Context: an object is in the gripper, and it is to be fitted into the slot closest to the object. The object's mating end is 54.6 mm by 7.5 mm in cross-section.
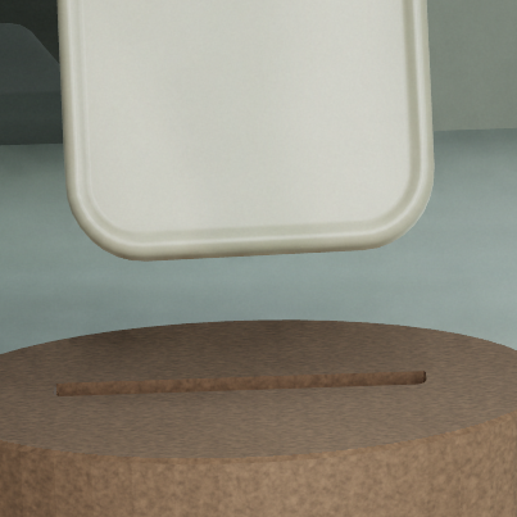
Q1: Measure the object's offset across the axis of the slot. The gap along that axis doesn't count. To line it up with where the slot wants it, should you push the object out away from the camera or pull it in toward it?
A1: Push out

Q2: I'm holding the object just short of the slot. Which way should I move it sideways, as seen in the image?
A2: Left.

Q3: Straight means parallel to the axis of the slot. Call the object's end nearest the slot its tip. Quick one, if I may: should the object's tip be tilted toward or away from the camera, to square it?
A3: Away

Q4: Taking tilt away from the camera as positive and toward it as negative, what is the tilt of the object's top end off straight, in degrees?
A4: +14°
